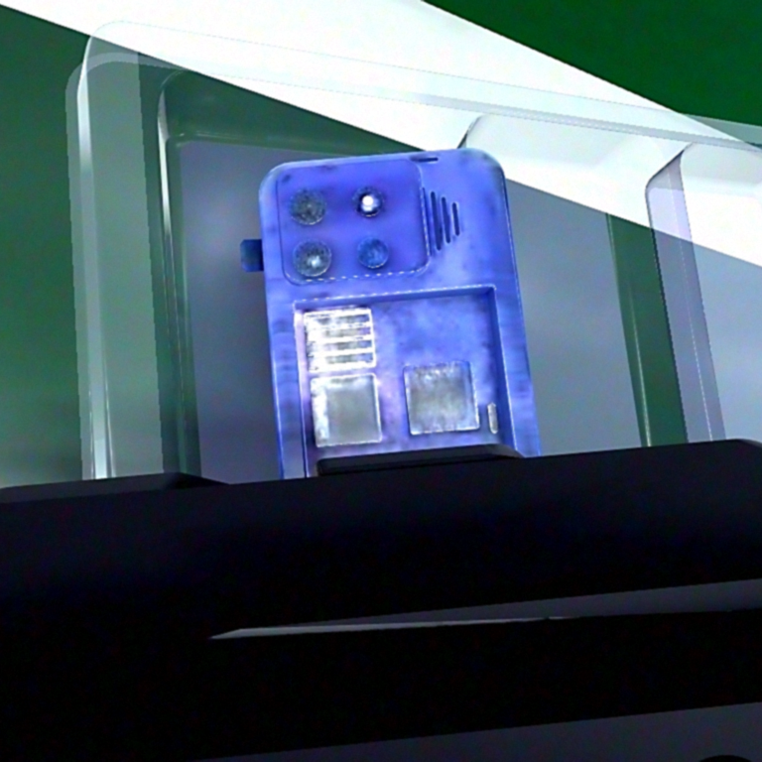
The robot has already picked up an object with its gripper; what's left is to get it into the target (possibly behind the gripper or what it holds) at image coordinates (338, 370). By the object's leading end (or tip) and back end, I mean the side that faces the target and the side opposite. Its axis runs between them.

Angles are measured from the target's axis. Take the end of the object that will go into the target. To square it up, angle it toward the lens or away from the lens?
Toward the lens

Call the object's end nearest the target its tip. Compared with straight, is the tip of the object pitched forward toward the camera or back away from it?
The tip is pitched back away from the camera.

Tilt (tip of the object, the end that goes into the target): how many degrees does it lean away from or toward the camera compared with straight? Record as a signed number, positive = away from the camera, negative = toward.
21°

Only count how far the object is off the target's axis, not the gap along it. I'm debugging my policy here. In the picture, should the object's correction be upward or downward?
Upward

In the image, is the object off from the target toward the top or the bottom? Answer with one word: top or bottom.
bottom

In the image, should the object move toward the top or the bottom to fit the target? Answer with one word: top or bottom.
top
